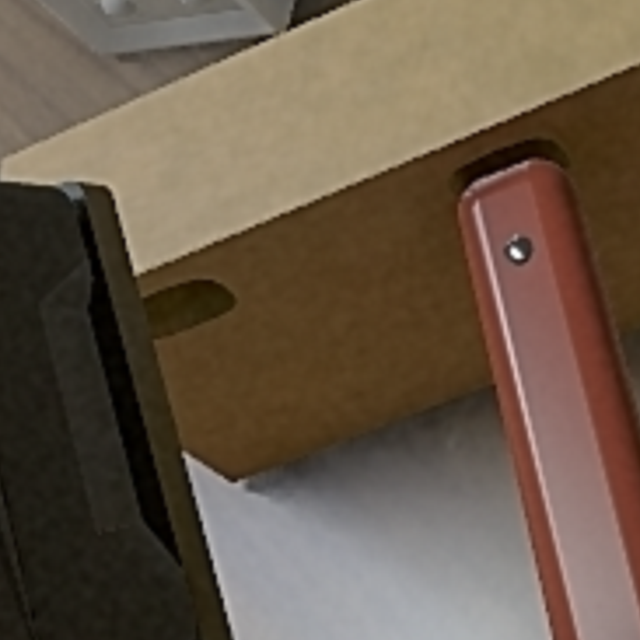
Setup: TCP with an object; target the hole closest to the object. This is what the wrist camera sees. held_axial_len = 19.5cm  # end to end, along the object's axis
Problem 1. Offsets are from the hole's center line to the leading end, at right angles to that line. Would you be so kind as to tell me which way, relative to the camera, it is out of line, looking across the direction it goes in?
Toward the camera
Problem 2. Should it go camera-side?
No.
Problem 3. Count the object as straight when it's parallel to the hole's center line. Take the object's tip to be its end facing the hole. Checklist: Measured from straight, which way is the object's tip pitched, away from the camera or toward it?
The tip is pitched 7° toward the camera.
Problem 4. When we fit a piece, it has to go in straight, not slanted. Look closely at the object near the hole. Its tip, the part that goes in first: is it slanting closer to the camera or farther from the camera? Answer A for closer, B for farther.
A
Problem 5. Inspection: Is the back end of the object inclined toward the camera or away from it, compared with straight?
The back end is inclined 7° away from the camera.
